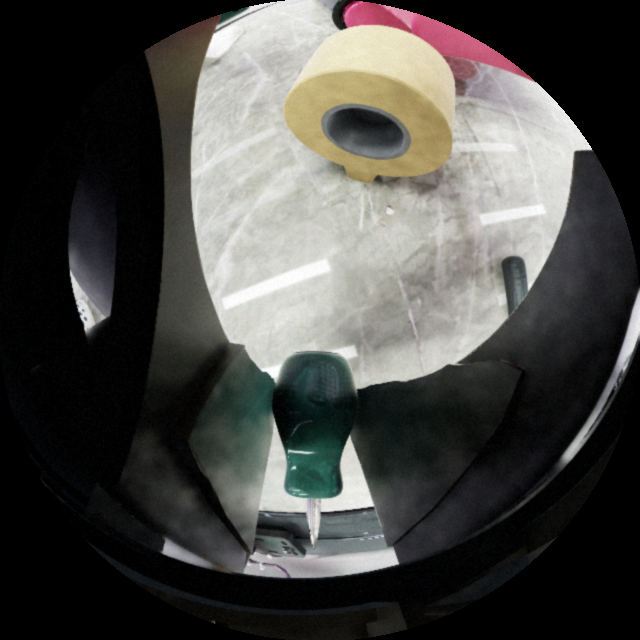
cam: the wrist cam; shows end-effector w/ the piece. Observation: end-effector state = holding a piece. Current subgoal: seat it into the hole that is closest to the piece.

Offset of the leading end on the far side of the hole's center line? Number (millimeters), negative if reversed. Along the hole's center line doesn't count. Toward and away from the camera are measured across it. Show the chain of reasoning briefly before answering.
Leading end at [316, 352], hole at [365, 134]
Gap along the axis ≈ 101.9 mm
Pushed straight in, it lands at [379, 138]
Its miss has a component of 0.4 px to the near side
Scale that way ≈ 1.21 px/mm
Offset = 0.4 / 1.21 = 0.3 mm
Answer: -0.3
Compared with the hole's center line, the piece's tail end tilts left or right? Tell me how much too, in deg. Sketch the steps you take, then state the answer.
Leading end at [316, 352]
50 mm back along its center line: [314, 467]
If it were straight, that would be at [290, 438]
The difference has a component of 26.7 px right
At about 2.13 px/mm, that's 26.7 / 2.13 = 12.5 mm
Its tail end leans asin(12.5 / 50) = 14° that way, so its leading end points left
Answer: right, 14 degrees
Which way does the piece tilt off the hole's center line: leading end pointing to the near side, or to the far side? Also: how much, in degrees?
far side, 29 degrees
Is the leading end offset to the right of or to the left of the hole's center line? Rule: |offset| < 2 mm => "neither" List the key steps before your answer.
Leading end at [316, 352], hole at [365, 134]
Gap along the axis ≈ 101.9 mm
Pushed straight in, it lands at [379, 138]
Its miss has a component of 15.1 px right
Scale that way ≈ 2.21 px/mm
Offset = 15.1 / 2.21 = 6.8 mm
Answer: right
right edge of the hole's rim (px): [403, 147]
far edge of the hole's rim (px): [360, 153]
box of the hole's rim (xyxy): [327, 108, 404, 156]
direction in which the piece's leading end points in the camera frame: [0.02, -0.96, 0.29]
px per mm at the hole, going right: 2.2
